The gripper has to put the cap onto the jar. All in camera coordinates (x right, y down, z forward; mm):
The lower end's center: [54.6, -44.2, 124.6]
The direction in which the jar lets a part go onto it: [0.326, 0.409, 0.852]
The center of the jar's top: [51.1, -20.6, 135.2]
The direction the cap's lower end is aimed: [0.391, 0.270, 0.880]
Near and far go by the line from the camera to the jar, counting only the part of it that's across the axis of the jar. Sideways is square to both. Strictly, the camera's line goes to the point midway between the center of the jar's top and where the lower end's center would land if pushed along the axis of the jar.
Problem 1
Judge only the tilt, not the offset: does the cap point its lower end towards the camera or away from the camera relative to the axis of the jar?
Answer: Away

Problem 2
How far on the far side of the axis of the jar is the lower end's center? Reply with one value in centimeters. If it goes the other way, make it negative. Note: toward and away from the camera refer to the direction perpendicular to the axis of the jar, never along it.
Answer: 1.82

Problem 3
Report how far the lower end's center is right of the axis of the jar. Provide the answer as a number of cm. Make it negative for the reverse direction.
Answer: 0.64

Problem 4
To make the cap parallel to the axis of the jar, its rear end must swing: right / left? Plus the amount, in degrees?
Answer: 3° right
